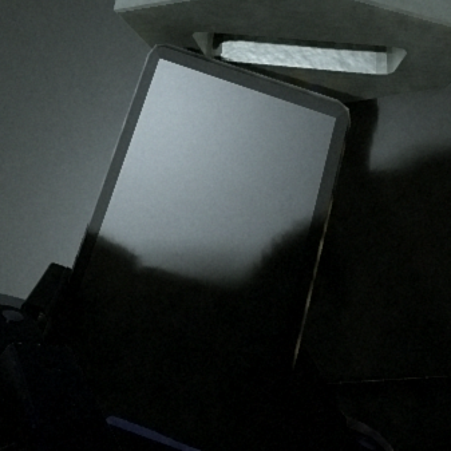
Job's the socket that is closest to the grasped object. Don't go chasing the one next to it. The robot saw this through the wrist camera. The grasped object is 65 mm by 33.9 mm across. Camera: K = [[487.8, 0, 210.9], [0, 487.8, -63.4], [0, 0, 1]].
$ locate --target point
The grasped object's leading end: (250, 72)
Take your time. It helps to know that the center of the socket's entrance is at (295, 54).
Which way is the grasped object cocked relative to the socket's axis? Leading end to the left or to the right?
Right
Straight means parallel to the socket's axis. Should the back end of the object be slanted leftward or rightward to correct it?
It should be slanted rightward.
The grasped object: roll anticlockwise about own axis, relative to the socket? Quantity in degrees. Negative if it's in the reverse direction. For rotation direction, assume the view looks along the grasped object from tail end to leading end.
-6.3
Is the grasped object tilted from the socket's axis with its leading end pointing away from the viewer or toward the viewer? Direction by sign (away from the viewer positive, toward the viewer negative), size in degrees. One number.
-9.3
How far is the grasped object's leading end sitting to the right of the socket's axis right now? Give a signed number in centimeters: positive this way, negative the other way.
-1.4
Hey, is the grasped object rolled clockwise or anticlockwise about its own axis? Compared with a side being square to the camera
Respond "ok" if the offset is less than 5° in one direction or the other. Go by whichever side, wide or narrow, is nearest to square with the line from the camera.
ok
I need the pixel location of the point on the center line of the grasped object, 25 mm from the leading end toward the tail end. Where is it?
(228, 149)
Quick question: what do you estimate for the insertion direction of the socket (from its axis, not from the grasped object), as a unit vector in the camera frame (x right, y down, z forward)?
[0.13, -0.88, 0.46]
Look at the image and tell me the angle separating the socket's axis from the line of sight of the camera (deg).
75.3°
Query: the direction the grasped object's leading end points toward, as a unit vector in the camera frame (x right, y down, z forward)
[0.31, -0.91, 0.27]
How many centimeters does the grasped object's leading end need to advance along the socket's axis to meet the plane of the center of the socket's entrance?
0.8 cm
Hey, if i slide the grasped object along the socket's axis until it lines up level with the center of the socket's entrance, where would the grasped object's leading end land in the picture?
(252, 49)
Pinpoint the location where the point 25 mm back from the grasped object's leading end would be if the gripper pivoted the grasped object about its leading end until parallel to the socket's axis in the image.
(243, 154)
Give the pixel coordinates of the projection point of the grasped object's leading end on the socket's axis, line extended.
(294, 77)
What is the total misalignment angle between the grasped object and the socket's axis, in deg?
15.1°
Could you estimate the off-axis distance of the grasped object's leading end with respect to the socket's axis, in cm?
1.4 cm
